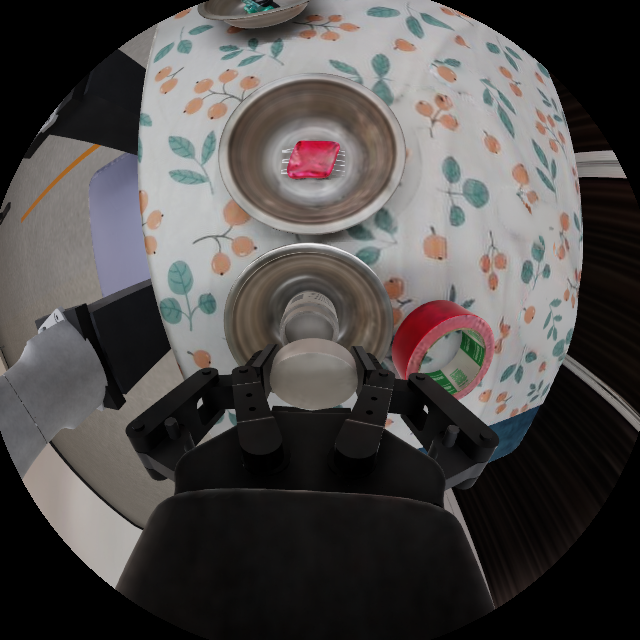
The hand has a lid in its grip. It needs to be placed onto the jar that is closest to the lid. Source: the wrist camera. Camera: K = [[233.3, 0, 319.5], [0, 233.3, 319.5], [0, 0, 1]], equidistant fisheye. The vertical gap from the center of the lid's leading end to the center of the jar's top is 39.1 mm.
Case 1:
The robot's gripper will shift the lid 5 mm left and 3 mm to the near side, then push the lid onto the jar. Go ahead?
Not yet. Tilt the lid's tail end 13° to the near side, pivoting on its leading end. Then make that move, and slide it straight on.
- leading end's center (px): (314, 370)
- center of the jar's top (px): (308, 337)
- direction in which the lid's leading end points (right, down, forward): [0.01, -0.56, 0.83]
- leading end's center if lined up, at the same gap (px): (306, 365)
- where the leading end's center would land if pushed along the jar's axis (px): (314, 341)
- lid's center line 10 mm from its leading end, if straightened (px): (313, 380)
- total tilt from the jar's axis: 13°
